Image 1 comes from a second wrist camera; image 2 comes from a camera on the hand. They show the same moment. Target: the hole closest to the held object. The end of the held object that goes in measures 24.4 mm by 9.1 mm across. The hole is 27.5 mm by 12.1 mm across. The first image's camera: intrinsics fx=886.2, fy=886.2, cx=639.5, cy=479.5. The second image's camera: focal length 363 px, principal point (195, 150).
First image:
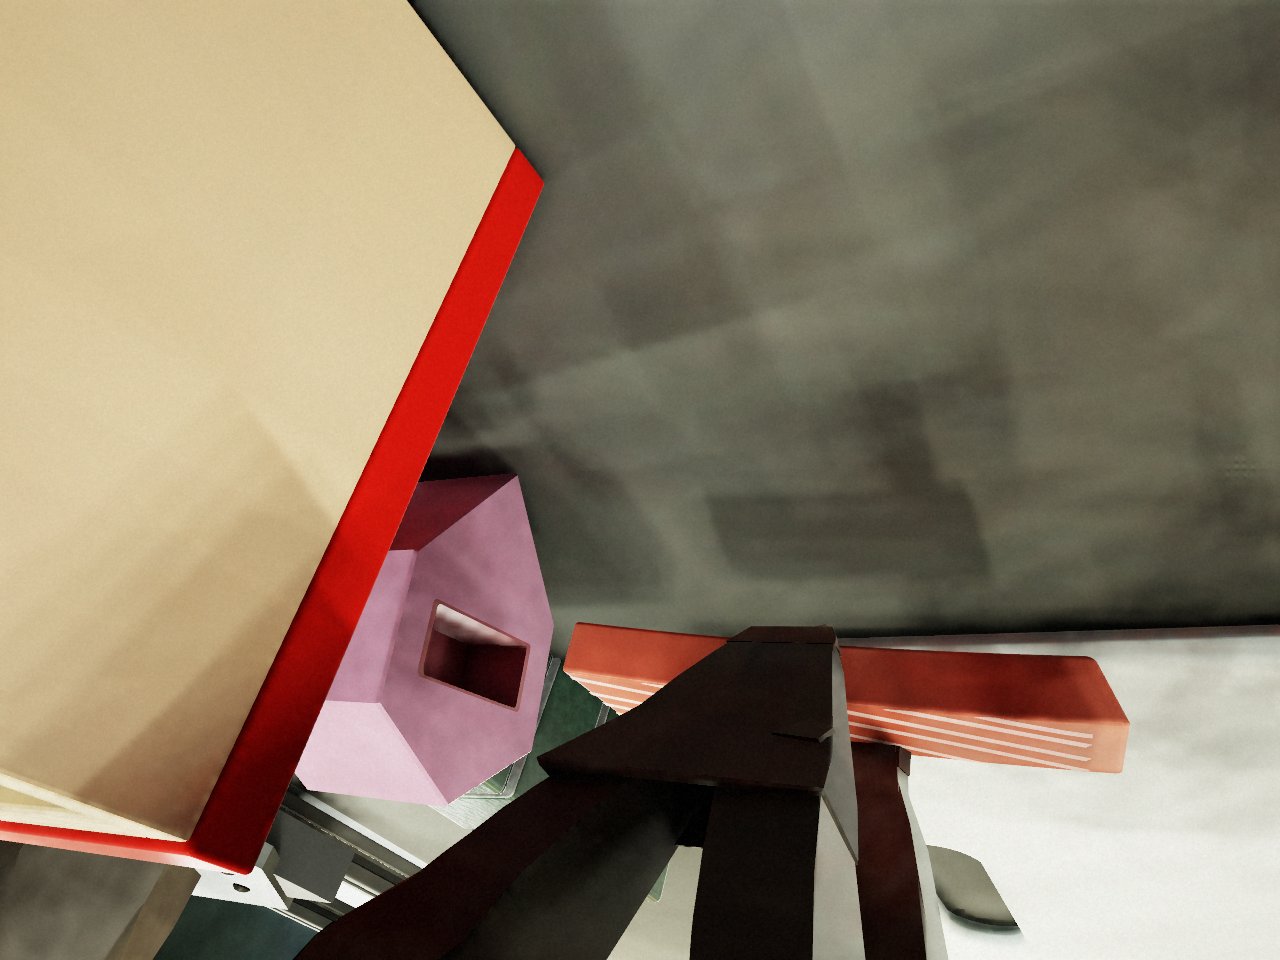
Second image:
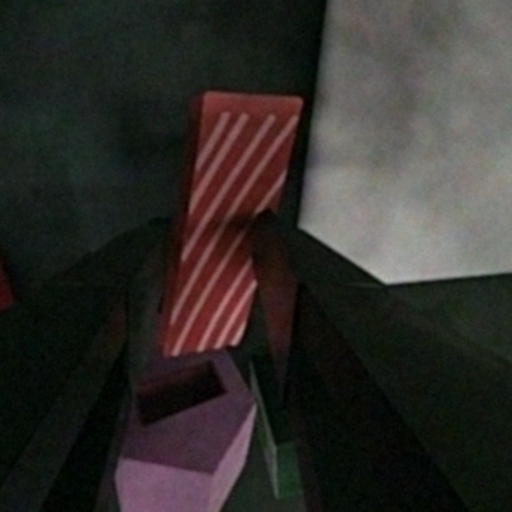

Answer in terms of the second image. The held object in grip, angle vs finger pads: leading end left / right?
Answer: left

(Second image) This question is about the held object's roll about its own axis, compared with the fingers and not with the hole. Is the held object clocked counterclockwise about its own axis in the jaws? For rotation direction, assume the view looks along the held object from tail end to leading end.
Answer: yes

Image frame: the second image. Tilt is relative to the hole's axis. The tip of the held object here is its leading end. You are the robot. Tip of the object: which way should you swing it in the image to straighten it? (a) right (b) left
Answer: a

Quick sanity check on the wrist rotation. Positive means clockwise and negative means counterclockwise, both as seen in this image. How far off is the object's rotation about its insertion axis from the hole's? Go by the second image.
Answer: 6°

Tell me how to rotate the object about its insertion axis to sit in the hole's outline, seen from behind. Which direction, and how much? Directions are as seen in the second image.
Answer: Counterclockwise, 6 degrees

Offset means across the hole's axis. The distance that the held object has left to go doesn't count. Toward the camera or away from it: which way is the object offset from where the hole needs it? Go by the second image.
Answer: Away

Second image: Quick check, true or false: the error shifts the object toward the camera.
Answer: False

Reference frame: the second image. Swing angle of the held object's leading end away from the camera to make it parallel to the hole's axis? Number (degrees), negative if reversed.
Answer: -1

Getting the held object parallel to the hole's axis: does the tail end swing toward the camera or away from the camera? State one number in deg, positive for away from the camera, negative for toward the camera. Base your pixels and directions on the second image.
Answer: 1
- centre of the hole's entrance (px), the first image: (479, 658)
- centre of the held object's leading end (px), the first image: (597, 671)
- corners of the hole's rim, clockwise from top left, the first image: (438, 602), (527, 645), (515, 708), (421, 673)
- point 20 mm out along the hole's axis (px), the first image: (573, 661)
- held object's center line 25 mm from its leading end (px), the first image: (735, 684)
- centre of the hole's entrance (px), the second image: (180, 390)
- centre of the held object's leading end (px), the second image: (198, 339)
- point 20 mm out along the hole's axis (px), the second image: (183, 347)
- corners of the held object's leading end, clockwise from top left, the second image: (157, 333), (229, 321), (239, 344), (163, 358)
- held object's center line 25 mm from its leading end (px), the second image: (211, 277)
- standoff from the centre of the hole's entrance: 22 mm
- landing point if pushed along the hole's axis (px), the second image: (193, 386)
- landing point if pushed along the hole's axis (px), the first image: (493, 667)
